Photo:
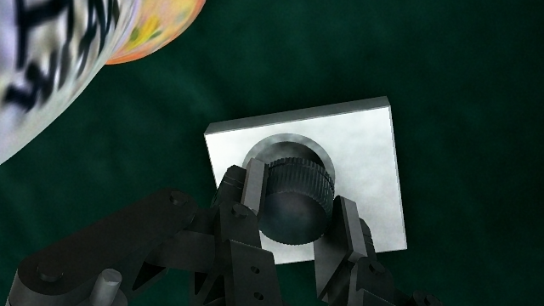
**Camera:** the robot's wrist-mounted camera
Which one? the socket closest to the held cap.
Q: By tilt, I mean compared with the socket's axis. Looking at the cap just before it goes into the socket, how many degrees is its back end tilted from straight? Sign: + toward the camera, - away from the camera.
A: -16°

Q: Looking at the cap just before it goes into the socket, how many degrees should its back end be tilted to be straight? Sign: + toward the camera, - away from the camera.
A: +16°

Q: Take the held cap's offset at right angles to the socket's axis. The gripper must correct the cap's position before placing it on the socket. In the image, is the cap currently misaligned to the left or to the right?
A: To the right

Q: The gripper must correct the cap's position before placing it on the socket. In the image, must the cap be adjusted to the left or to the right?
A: To the left
